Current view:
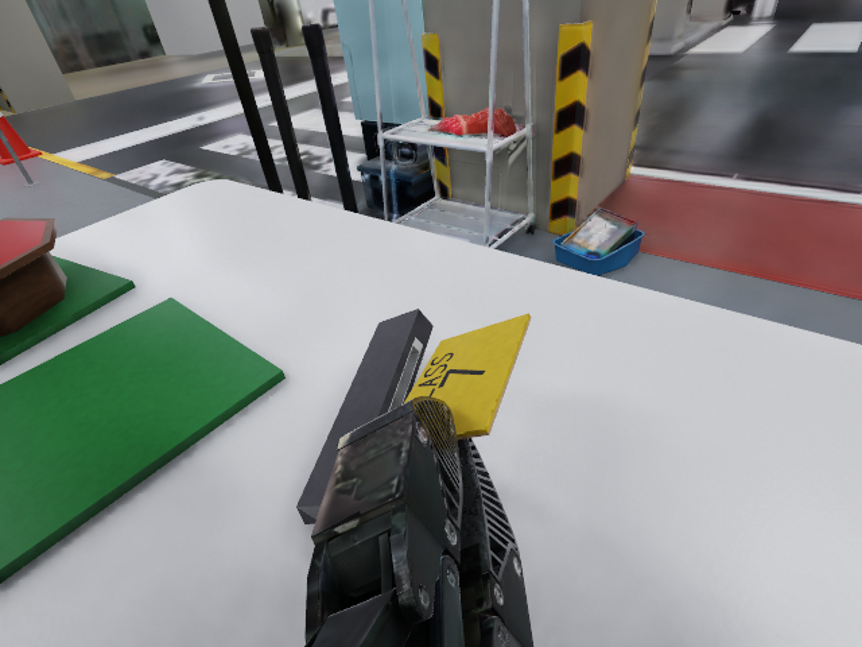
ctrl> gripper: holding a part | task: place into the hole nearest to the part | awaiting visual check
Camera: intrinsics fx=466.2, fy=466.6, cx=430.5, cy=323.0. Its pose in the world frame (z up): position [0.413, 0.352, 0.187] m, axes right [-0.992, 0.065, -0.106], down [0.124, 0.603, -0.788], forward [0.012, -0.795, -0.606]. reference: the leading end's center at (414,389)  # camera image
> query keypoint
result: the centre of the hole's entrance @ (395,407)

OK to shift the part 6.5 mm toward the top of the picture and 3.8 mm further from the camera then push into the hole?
Not yet. That move goes the wrong way. Roll the part 12.7° anticlockwise, as seen from its back end. Move the part 6.5 mm toward the bottom of the picture and 3.8 mm further from the camera. Then guide it straight in.
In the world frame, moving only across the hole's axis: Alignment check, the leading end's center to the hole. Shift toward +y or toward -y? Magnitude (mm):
+y, 2.3 mm
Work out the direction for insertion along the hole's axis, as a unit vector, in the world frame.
[0.81, -0.35, -0.47]
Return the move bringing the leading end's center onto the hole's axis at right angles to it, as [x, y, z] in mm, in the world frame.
[-2.8, 2.3, -6.6]
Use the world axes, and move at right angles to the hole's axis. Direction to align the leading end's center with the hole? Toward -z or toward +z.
-z
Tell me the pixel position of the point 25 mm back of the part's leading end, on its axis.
(460,378)
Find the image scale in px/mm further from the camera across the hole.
1.4
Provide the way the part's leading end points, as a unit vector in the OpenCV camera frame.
[-0.78, 0.27, 0.57]
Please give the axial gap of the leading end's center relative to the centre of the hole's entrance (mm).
17.1 mm
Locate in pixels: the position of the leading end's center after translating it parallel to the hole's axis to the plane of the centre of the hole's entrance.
(387,395)
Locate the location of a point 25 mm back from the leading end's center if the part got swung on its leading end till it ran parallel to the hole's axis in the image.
(460,378)
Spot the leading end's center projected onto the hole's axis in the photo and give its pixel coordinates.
(422,402)
